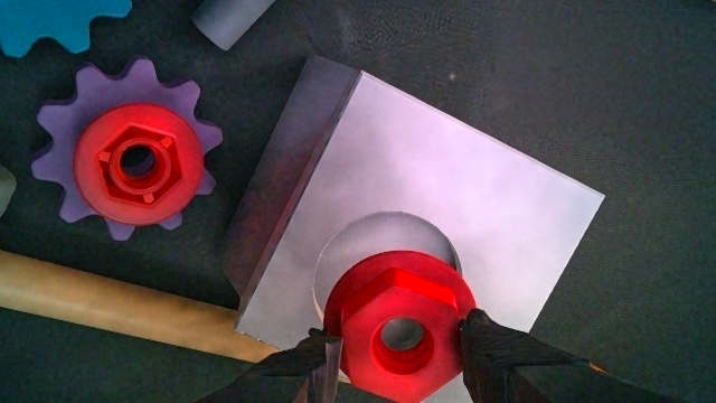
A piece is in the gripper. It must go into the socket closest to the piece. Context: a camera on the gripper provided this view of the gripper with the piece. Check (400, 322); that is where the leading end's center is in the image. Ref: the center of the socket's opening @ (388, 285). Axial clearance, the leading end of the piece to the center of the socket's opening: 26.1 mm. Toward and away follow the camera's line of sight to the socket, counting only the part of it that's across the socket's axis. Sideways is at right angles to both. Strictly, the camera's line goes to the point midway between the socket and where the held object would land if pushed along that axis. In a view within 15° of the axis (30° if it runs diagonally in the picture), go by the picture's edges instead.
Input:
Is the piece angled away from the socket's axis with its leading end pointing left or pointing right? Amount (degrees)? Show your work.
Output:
Leading end at (400, 322)
10 mm back along its center line: (402, 341)
If it were straight, that would be at (407, 339)
The difference has a component of 4.6 px left
At about 4.76 px/mm, that's 4.6 / 4.76 = 1.0 mm
Its back end leans asin(1.0 / 10) = 6° that way, so its leading end points right
Final answer: 6° right
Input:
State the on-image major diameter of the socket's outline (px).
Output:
151
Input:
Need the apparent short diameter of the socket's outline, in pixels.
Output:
143
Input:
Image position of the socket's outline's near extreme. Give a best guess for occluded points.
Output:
(361, 216)
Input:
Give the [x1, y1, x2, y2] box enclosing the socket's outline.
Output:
[312, 211, 462, 355]
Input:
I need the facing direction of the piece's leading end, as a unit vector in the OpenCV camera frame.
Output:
[0.02, -0.22, 0.98]
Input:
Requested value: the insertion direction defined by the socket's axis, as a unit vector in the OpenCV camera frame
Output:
[-0.08, -0.19, 0.98]
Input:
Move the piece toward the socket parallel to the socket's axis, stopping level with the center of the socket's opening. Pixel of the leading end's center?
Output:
(386, 286)
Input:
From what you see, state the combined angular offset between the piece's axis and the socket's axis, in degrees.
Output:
6
